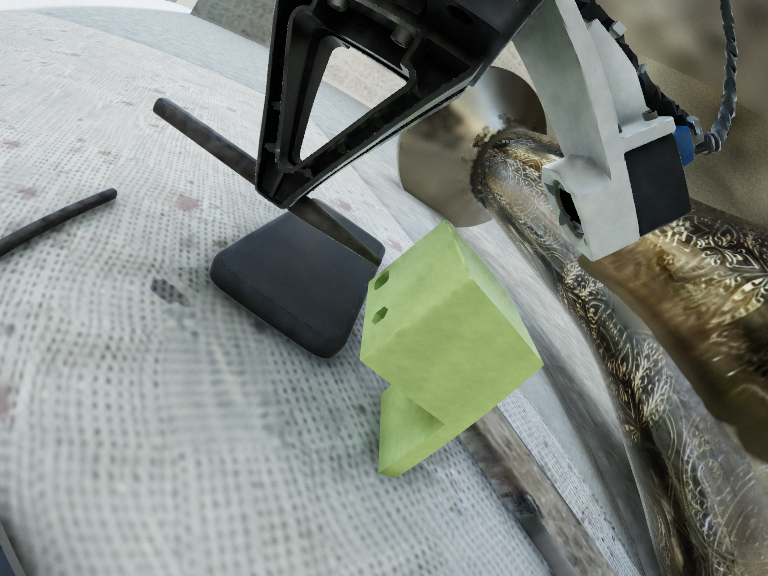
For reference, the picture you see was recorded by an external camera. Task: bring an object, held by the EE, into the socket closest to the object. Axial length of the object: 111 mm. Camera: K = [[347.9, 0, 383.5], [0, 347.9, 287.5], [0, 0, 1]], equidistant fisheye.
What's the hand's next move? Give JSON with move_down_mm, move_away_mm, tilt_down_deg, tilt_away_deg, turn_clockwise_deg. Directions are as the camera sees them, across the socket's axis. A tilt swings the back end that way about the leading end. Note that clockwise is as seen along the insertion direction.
{"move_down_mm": 3.8, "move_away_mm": -3.9, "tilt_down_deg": -7, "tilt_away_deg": -12, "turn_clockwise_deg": 0}
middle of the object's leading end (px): (380, 263)
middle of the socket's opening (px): (381, 280)
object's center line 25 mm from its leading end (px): (322, 221)
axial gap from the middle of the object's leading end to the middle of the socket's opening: 3.4 mm
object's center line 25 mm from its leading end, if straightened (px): (328, 214)
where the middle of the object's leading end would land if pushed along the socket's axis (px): (386, 270)
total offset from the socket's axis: 5.5 mm
